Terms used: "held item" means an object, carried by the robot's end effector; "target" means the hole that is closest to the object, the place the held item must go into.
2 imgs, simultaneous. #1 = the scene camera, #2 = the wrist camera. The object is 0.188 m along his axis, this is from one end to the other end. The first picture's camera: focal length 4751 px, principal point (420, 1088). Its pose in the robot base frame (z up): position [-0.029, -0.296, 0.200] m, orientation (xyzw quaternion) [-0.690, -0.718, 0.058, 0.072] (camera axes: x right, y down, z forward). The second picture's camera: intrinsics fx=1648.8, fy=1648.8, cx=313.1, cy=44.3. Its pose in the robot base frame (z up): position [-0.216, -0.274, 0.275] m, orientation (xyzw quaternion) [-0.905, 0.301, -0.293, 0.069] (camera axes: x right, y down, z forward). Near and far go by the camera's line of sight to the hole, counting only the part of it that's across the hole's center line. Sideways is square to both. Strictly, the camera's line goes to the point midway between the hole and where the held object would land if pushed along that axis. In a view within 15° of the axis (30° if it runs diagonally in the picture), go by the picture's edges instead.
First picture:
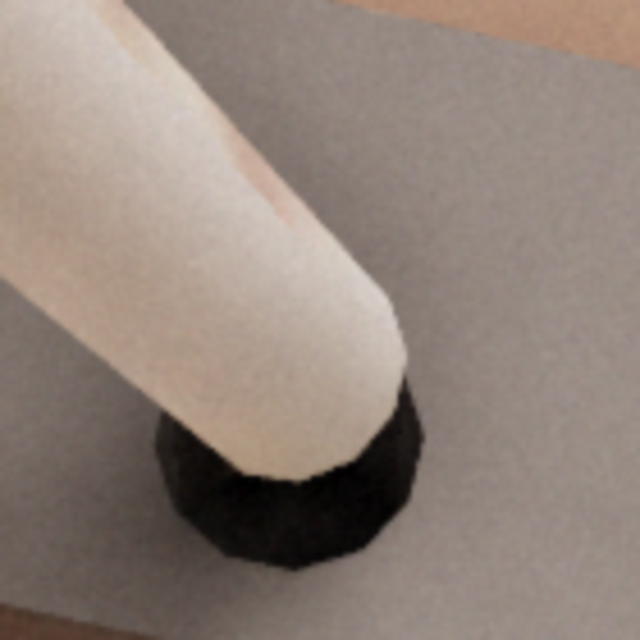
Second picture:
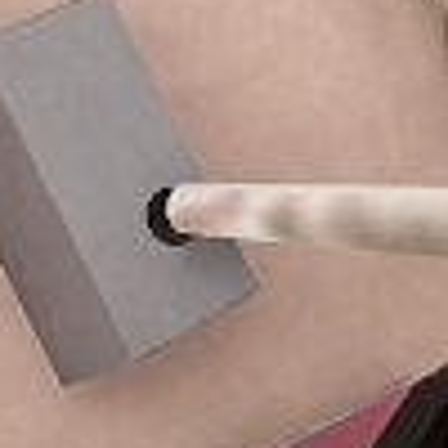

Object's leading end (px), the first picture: (296, 369)
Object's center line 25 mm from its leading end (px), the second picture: (285, 213)
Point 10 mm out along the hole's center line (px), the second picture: (198, 203)
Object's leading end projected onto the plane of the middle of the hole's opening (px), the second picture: (170, 217)
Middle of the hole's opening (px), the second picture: (173, 216)
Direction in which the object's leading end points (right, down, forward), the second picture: [-0.66, 0.04, 0.75]
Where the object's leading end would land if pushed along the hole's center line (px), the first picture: (296, 429)
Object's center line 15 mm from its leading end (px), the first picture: (154, 235)
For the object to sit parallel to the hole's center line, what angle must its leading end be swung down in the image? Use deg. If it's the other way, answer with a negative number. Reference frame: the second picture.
18
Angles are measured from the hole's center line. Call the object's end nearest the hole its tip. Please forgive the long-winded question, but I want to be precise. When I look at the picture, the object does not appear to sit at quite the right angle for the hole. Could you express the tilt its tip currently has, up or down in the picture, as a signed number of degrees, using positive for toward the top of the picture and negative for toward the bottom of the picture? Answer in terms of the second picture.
+18°
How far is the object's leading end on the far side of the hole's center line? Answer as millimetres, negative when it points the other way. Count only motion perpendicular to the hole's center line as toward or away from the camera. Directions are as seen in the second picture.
-0.5
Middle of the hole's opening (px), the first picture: (289, 440)
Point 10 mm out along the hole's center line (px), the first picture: (287, 353)
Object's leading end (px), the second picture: (188, 208)
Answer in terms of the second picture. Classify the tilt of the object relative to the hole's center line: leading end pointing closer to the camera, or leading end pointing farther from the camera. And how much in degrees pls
5° closer
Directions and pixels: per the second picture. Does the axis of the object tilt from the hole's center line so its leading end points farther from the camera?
No
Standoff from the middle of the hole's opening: 6.9 mm
